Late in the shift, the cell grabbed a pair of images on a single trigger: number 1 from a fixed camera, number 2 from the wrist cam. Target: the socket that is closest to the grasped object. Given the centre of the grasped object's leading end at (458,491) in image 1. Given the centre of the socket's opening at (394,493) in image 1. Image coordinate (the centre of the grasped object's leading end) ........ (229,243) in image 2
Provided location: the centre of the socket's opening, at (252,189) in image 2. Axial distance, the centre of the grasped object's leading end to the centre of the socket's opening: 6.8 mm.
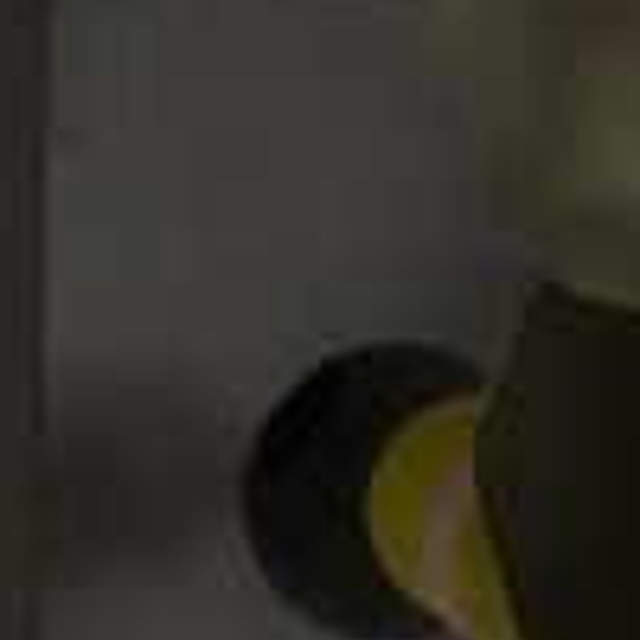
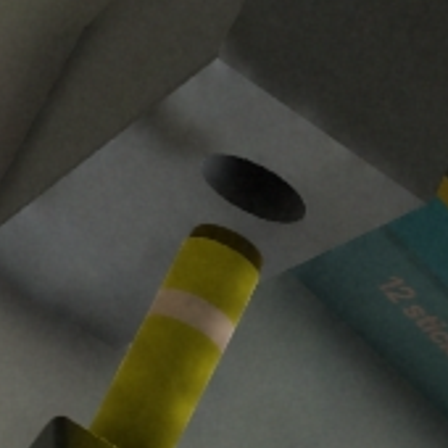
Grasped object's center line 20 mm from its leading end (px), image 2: (138,425)
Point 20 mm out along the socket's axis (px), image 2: (164,365)
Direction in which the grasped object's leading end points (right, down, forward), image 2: [0.41, -0.88, 0.25]
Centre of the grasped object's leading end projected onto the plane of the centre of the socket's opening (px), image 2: (259,184)
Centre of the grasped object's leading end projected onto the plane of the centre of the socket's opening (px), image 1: (393,445)
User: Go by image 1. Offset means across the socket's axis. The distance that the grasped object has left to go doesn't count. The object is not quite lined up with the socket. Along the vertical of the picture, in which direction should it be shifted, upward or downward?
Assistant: Downward
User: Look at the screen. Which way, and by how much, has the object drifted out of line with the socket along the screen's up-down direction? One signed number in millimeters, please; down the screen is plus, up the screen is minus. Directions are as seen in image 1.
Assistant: -2 mm
